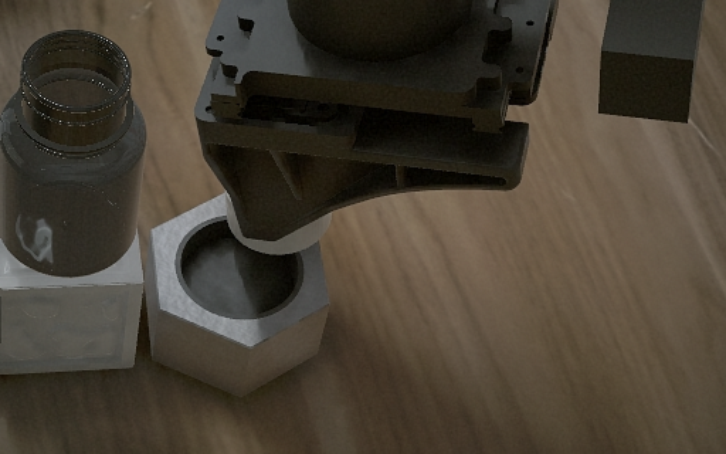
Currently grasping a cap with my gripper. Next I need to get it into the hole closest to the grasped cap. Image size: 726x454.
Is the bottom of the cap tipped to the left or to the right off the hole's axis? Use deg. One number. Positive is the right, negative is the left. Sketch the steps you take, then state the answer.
Bottom at (279, 213)
10 mm back along its center line: (278, 195)
If it were straight, that would be at (283, 195)
The difference has a component of 4.7 px to the left
At about 2.85 px/mm, that's 4.7 / 2.85 = 1.6 mm
Its back end leans asin(1.6 / 10) = 9° that way, so its bottom points to the right
So: +9

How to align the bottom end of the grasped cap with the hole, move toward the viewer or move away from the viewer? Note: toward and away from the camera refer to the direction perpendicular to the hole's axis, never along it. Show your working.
Bottom at (279, 213), hole at (239, 266)
Gap along the axis ≈ 8.1 mm
Pushed straight in, it lands at (276, 227)
Its miss has a component of 45.6 px away from the viewer
Scale that way ≈ 2.24 px/mm
Offset = 45.6 / 2.24 = 20.4 mm
So: toward

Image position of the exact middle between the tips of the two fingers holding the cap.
(275, 193)

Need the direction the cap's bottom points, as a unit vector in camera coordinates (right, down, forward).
[0.00, 0.62, 0.78]

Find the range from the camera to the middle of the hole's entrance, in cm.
65.8 cm

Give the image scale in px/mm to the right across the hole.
2.9

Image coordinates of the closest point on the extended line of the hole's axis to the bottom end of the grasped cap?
(242, 252)
